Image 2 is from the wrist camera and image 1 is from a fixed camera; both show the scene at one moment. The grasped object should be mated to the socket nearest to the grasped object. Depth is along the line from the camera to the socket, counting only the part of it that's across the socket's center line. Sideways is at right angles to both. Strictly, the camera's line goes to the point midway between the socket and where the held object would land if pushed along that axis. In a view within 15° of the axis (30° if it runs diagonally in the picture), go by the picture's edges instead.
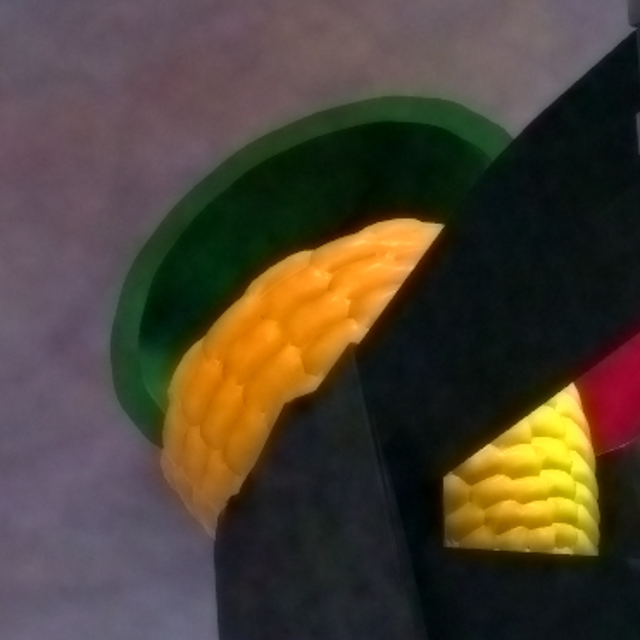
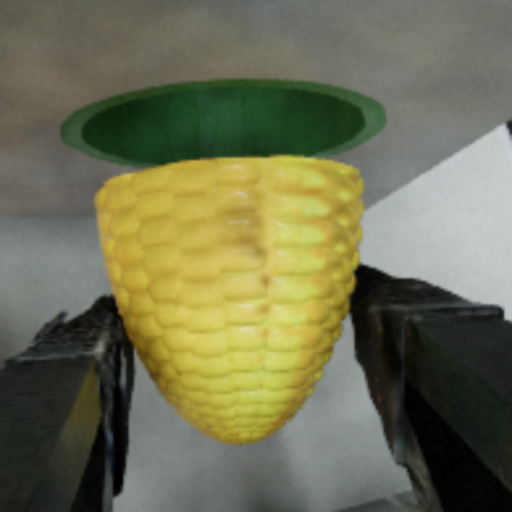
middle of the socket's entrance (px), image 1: x=328, y=288
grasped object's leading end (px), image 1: x=340, y=375
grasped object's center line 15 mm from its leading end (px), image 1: x=415, y=472
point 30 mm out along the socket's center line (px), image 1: x=477, y=481
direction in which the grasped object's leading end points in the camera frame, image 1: [-0.51, -0.68, 0.53]
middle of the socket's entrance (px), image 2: x=223, y=132
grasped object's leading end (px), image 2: x=228, y=188
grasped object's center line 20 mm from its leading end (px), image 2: x=235, y=319
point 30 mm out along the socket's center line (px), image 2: x=229, y=335
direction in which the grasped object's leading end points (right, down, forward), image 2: [-0.05, -0.98, 0.17]
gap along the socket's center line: 7.3 mm
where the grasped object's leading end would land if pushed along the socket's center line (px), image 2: x=227, y=142
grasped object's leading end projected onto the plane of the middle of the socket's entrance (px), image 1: x=306, y=330

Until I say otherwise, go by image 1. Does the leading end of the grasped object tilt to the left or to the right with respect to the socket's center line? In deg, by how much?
0.5 degrees left

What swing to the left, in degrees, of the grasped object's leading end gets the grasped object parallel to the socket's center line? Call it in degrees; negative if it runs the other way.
-0.5

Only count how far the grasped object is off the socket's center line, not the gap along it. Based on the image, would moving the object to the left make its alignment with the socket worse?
Yes

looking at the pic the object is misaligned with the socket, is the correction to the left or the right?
to the right

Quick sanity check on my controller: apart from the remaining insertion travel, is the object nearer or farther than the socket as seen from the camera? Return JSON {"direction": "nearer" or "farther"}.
{"direction": "farther"}

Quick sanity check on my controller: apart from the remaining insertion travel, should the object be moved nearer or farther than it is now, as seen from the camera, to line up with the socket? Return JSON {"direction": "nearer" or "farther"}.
{"direction": "nearer"}

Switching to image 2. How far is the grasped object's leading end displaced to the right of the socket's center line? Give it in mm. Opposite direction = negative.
0.5
